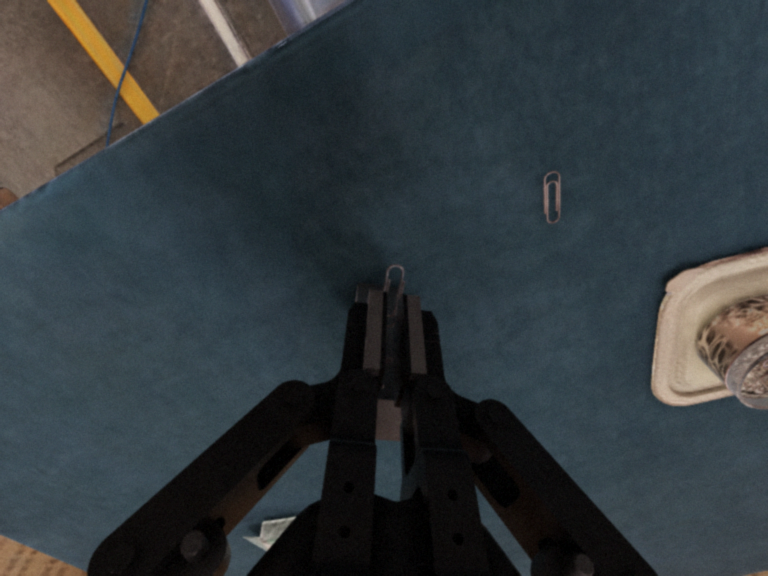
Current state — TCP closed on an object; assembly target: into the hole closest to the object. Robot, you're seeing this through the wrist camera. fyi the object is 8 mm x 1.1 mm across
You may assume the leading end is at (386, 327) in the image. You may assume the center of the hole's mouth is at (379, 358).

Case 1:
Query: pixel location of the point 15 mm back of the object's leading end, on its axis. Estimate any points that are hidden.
(392, 295)
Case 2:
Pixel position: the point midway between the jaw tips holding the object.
(390, 321)
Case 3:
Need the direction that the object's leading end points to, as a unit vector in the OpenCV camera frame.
[-0.15, 0.90, 0.42]
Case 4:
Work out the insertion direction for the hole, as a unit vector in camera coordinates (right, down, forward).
[-0.17, 0.82, 0.54]
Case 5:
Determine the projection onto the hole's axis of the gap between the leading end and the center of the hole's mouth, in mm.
19.5
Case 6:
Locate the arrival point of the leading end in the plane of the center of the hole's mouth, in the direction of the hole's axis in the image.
(379, 362)
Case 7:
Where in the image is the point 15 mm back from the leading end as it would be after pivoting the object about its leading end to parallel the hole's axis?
(393, 298)
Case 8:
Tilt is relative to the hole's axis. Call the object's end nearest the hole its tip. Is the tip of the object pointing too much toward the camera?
Yes
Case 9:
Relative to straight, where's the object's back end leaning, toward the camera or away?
It's leaning away from the camera.
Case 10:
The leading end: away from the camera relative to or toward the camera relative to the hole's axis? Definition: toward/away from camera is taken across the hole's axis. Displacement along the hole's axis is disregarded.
toward
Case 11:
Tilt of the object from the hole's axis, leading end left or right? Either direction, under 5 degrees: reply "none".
none
